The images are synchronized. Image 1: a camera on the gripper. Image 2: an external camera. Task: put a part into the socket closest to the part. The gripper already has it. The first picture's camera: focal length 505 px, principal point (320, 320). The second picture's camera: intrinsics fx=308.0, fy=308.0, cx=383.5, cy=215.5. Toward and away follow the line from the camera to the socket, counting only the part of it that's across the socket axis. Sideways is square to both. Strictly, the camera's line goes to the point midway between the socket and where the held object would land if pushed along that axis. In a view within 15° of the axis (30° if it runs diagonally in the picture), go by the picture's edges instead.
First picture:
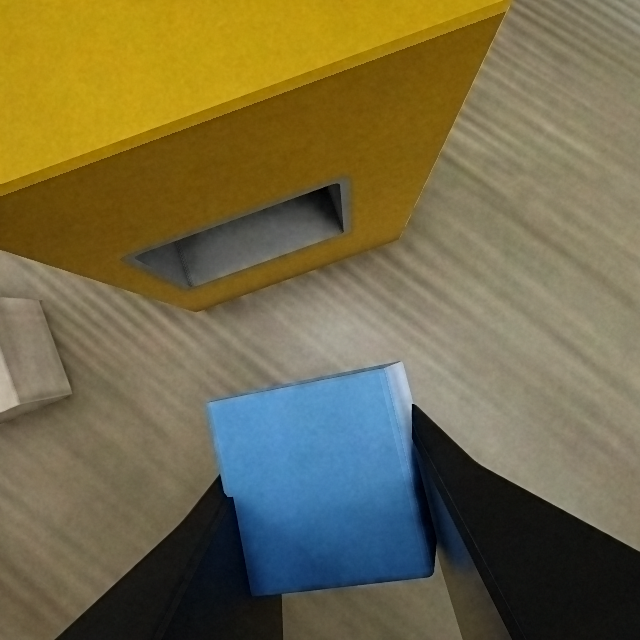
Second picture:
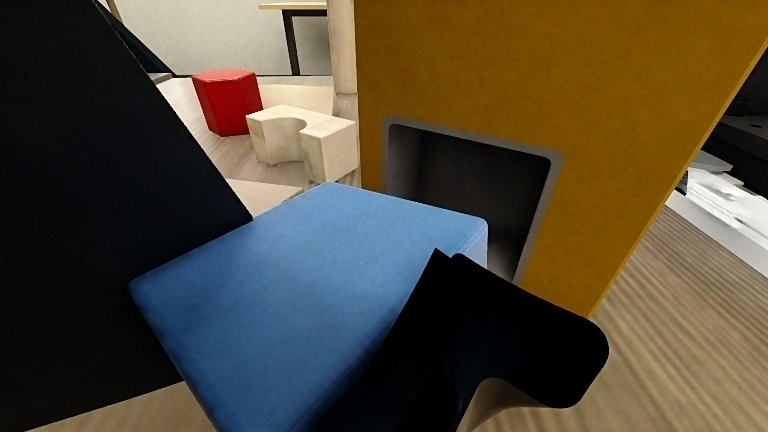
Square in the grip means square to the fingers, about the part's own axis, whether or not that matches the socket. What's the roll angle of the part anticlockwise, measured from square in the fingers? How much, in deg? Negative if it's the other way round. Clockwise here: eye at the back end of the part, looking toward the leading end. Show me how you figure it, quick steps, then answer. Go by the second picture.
Across its leading end, its midline runs from (341, 245) to (490, 309)
Square in the fingers, that would run from (339, 237) to (488, 319)
So it's rolled about 7° anticlockwise
Answer: 7
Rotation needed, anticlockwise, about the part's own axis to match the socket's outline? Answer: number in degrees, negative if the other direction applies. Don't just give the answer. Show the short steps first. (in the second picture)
Across its leading end, its midline runs from (341, 245) to (490, 309)
Matched to the socket, that would run from (339, 233) to (487, 323)
So it's rolled about 11° anticlockwise
Answer: -11
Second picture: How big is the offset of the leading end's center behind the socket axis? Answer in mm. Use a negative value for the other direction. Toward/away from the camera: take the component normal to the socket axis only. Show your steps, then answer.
The second picture: leading end at (402, 271), socket at (451, 205)
The first picture: leading end at (313, 379), socket at (255, 243)
Let g be the gap along the axis, d the offset away from the second picture's camera, and s the offset to the right in the second picture
s ≈ 0.5 mm
In the second picture it looks 13.4 mm out along the axis: 0.6 g + 0.8 d = 13.4
In the first picture it looks 25.9 mm out along the axis: 0.96 g + 0.25 d + 0.09 s = 25.9
Solving: g = 28.0 mm, d = -4.3 mm
Answer: -4.3
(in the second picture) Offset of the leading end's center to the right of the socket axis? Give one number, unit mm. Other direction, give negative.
0.5
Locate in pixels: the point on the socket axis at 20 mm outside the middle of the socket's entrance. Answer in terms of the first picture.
(289, 342)
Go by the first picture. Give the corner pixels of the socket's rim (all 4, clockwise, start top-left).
(129, 257), (343, 180), (343, 233), (192, 287)
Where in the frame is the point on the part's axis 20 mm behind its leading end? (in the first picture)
(336, 492)
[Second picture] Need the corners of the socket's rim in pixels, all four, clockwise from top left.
(387, 121), (557, 159), (510, 284), (386, 234)
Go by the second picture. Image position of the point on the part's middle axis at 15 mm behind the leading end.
(333, 332)
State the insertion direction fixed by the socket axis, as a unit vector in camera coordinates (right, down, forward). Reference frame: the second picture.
[0.53, -0.50, 0.69]
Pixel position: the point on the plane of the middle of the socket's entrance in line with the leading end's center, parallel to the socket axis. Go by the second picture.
(462, 195)
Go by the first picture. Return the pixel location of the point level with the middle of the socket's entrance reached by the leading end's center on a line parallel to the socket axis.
(263, 234)
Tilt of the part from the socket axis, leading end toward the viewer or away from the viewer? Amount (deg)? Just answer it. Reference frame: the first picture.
0°
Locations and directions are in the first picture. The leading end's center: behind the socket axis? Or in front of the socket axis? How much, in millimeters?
3.8 mm in front
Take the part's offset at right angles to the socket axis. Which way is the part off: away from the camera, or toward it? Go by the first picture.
toward
